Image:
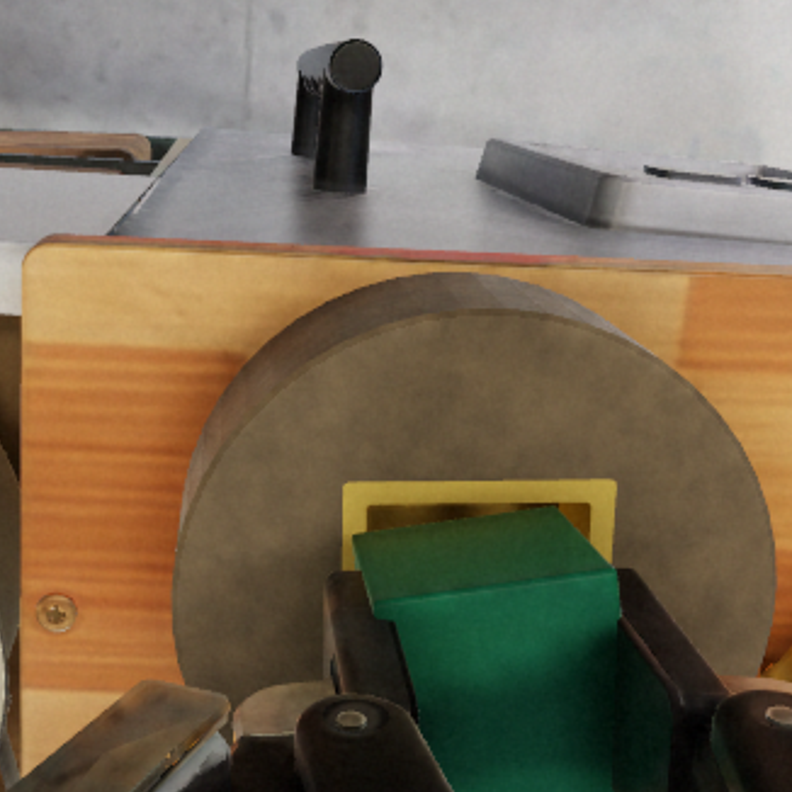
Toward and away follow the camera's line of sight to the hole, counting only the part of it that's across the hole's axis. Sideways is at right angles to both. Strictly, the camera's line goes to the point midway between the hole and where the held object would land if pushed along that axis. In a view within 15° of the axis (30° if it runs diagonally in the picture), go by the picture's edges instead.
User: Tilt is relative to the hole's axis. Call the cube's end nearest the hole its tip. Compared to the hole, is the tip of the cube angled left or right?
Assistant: Left.
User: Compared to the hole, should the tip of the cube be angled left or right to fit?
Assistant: Right.
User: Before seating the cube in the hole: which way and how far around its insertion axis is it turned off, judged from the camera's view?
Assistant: counterclockwise 7°
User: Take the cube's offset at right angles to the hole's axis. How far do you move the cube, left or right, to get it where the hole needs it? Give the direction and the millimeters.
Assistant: 1.9 mm right
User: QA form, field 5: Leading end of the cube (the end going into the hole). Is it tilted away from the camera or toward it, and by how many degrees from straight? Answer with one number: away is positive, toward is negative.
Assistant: 4°
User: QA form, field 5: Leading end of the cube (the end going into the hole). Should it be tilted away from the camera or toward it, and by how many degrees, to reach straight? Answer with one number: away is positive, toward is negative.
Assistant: -4°
